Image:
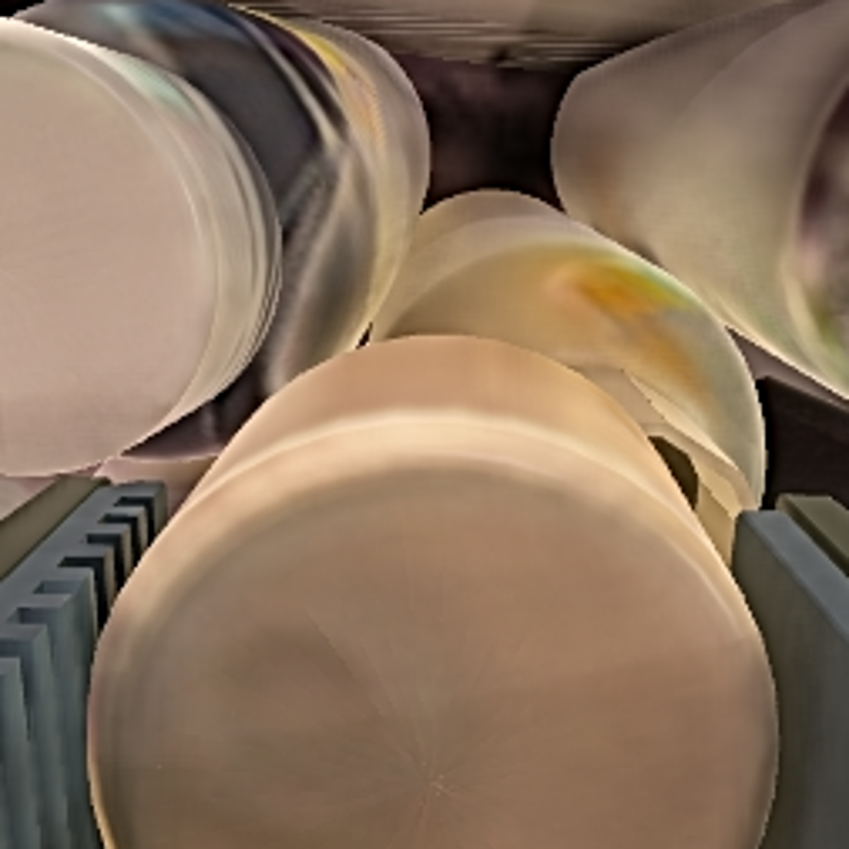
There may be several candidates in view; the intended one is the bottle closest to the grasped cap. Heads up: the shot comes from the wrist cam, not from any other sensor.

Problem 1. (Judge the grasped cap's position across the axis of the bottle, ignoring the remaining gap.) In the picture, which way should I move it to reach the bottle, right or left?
right
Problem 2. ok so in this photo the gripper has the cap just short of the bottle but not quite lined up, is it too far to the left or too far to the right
too far to the left
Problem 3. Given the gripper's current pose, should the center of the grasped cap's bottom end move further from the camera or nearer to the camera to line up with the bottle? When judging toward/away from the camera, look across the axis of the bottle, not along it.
further
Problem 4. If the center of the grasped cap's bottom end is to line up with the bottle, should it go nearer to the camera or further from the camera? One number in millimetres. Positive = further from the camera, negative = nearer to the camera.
+11.5
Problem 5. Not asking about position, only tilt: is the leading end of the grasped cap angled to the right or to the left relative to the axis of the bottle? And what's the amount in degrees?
1° right
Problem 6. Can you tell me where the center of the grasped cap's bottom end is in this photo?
(441, 589)
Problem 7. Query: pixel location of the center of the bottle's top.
(603, 588)
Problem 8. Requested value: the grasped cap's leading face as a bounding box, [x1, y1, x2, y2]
[193, 334, 691, 807]
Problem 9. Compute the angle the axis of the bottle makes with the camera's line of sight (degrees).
22
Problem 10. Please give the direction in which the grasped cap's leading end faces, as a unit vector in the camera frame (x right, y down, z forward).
[0.00, -0.37, 0.93]
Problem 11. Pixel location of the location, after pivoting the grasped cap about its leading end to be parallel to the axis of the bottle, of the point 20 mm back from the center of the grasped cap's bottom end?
(446, 697)
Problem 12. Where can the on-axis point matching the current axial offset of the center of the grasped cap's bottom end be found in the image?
(638, 675)
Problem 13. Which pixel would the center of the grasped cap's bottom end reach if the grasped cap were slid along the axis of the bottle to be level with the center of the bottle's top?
(438, 513)
